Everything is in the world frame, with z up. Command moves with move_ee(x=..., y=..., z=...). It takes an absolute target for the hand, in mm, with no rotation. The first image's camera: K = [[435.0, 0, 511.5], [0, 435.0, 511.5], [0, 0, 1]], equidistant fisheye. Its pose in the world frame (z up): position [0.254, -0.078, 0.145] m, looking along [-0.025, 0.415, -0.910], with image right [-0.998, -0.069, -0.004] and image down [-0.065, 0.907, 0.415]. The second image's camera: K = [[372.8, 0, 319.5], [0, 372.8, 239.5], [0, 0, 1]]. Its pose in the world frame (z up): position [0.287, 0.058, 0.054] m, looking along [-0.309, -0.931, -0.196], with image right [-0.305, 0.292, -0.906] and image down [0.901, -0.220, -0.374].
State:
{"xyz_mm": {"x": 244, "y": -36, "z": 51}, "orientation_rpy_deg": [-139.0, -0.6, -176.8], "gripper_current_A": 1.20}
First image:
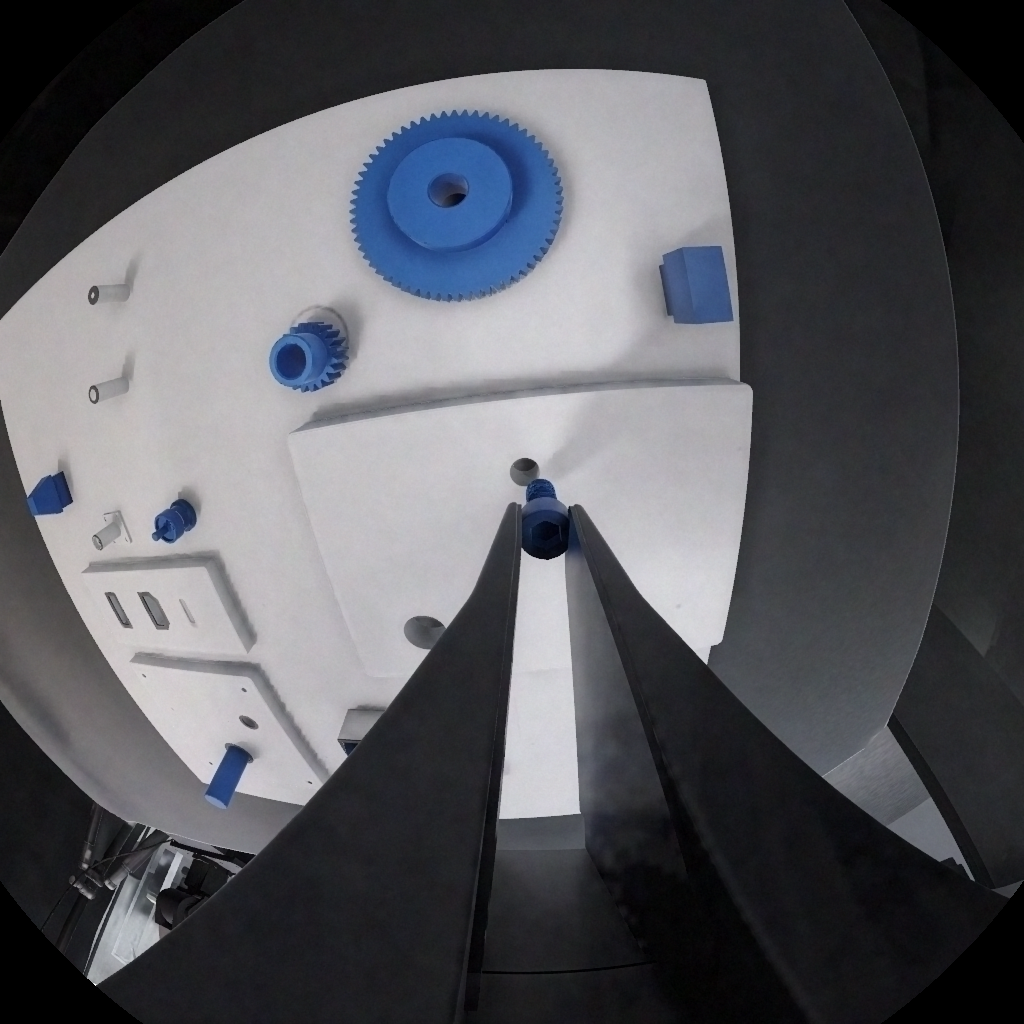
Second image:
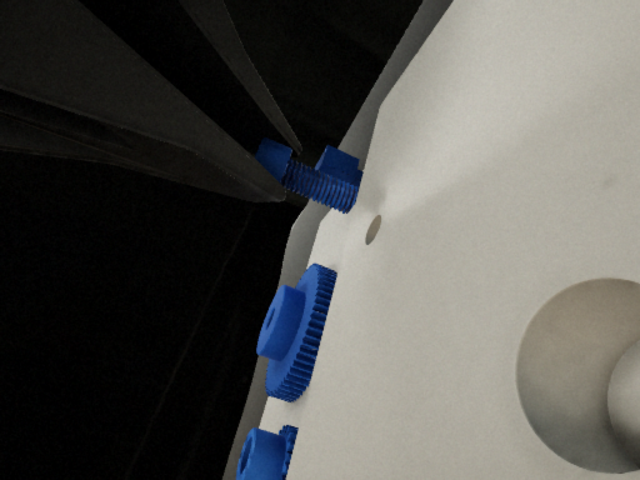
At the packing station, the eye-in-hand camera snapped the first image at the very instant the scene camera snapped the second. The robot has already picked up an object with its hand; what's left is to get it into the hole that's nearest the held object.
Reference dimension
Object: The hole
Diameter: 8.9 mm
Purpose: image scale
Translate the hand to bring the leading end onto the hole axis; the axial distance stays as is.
move_ee(x=248, y=-38, z=51)
